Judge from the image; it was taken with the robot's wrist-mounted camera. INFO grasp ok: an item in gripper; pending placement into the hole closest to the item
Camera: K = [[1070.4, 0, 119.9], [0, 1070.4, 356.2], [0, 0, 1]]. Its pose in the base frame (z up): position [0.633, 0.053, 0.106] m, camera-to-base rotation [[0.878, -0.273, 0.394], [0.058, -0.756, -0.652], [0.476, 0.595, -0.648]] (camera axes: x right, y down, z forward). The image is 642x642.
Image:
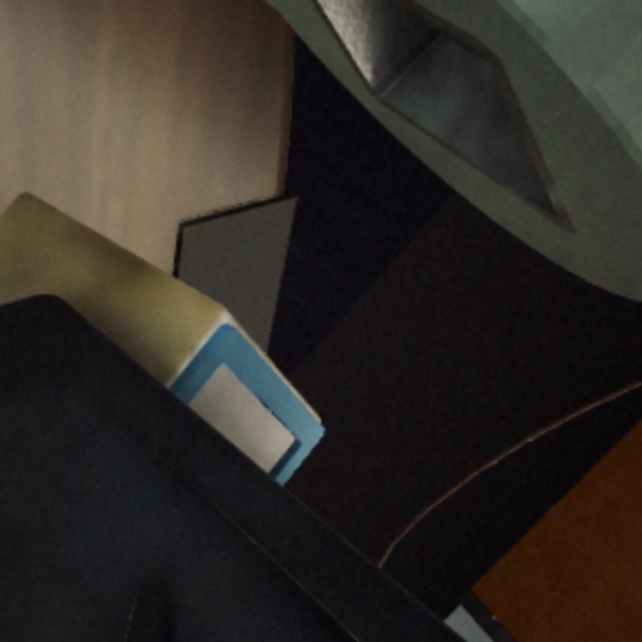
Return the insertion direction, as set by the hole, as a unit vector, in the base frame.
[0.75, 0.67, 0.00]
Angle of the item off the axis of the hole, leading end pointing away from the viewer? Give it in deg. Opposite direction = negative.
11
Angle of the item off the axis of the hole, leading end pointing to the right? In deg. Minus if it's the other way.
-8
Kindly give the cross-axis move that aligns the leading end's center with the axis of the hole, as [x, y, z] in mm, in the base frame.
[3.8, -4.3, -3.8]
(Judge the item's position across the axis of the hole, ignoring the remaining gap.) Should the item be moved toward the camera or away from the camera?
away from the camera
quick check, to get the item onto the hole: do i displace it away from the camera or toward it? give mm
away from the camera, 6.8 mm
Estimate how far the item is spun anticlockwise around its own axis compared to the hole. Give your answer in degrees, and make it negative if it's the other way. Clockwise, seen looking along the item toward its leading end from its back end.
-4
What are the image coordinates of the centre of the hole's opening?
(419, 77)
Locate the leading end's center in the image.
(181, 308)
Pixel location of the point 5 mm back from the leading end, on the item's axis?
(151, 348)
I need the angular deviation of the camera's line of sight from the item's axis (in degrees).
83°
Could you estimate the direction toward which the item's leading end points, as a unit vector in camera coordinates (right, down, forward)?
[0.60, -0.80, 0.05]
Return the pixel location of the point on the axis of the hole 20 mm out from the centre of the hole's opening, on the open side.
(280, 218)
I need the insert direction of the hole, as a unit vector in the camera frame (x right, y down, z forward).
[0.69, -0.71, -0.14]
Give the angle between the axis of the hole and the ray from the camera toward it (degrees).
77°
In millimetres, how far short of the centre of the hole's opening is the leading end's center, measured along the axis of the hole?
33.7 mm
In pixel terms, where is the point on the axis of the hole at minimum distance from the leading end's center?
(189, 310)
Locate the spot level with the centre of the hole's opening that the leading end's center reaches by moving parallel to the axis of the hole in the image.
(425, 60)
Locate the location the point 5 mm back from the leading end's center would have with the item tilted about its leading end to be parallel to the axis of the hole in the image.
(146, 343)
